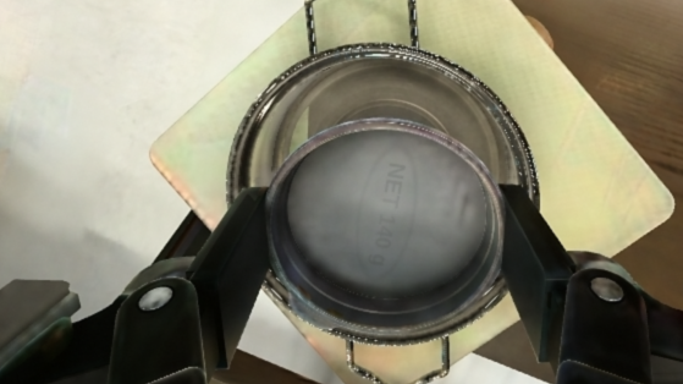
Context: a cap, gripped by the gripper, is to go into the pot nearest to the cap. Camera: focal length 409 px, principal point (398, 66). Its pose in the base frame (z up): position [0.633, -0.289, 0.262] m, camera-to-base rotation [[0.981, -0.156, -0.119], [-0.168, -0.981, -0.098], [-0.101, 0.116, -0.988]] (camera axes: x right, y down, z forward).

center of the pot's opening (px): (376, 200)
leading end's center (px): (386, 215)
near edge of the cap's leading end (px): (415, 125)
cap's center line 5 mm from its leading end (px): (384, 226)
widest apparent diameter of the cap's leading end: 203 px
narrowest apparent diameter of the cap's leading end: 177 px
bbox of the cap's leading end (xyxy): [285, 121, 488, 299]
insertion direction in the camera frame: [0.10, -0.12, 0.99]
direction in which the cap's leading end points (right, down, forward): [0.04, -0.25, 0.97]
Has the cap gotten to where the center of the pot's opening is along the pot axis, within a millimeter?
no
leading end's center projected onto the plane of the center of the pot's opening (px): (390, 200)
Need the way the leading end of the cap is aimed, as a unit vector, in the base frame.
[-0.04, 0.15, -0.99]
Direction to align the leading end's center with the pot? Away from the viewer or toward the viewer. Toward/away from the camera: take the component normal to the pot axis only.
away
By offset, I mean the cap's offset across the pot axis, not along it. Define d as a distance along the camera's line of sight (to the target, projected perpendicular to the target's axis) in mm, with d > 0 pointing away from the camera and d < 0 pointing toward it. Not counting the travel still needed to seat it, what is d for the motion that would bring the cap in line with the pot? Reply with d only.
1.4
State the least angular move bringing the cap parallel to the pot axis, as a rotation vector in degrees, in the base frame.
[-8, -2, 0]
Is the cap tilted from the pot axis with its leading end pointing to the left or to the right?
left
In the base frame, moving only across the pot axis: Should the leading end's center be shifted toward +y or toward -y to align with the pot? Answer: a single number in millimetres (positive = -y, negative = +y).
-0.6
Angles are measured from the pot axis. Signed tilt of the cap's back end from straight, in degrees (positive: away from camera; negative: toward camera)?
+7°
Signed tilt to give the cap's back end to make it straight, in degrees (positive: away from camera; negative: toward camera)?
-7°
